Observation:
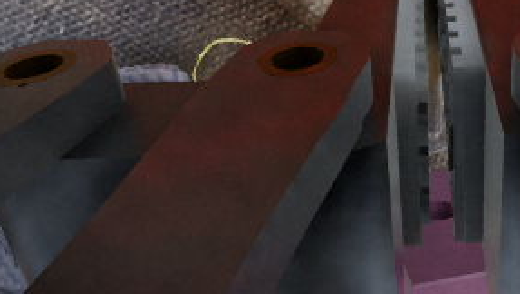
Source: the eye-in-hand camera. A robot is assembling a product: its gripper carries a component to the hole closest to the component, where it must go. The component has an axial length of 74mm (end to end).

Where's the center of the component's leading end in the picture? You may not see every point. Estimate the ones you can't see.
x=434, y=145

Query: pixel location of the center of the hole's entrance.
x=438, y=210

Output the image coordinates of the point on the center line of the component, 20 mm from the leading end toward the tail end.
x=432, y=70

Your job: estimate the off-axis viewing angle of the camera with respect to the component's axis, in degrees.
47.4 degrees

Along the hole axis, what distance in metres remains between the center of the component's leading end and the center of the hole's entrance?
0.0204 m

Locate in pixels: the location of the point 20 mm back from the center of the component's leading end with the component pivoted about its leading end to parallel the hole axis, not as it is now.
x=431, y=57

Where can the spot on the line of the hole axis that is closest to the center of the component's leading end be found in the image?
x=436, y=130

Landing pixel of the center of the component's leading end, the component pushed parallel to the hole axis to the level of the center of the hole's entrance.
x=436, y=229

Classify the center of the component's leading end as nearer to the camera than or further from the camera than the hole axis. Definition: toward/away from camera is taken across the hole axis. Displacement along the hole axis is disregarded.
Nearer

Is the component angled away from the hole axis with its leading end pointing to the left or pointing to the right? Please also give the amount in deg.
Left, 0.2 degrees

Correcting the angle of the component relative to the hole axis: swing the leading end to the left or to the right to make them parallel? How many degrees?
Right, 0.2 degrees

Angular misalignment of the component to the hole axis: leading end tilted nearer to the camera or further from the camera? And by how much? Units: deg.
Further, 18.0 degrees
